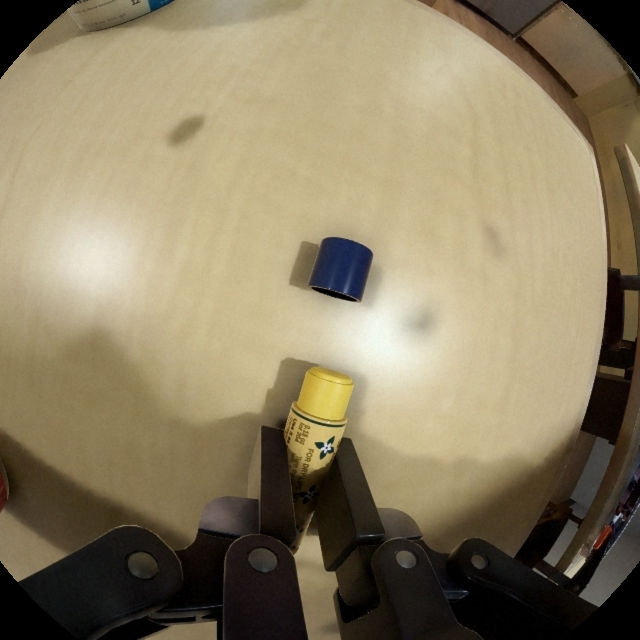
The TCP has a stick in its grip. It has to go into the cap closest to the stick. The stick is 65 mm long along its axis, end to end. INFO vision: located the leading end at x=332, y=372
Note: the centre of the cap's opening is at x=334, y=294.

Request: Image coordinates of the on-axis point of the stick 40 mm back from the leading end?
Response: x=293, y=491

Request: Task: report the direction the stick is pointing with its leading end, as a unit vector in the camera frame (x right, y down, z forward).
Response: [0.28, -0.96, 0.03]

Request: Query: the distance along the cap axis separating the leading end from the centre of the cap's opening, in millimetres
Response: 21 mm

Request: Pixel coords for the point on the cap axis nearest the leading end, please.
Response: x=313, y=365

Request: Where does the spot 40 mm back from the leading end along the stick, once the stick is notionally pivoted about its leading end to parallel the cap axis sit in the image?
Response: x=294, y=490

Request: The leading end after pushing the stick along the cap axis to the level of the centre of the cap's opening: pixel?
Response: x=353, y=299

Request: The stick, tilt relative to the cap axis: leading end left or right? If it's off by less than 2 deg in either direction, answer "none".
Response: none

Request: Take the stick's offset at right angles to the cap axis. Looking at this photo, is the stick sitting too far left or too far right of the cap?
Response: It's sitting too far right.

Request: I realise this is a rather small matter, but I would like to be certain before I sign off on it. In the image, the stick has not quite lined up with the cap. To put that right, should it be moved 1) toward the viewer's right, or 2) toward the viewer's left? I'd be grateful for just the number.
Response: 2

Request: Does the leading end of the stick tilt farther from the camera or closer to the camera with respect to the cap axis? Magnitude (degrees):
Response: Farther, 1 deg

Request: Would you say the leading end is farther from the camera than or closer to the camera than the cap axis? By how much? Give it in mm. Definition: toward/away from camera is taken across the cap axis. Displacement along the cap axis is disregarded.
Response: Unclear from this view: probably between 10 mm closer and 0 mm. I'd look again from closer, or from another side.
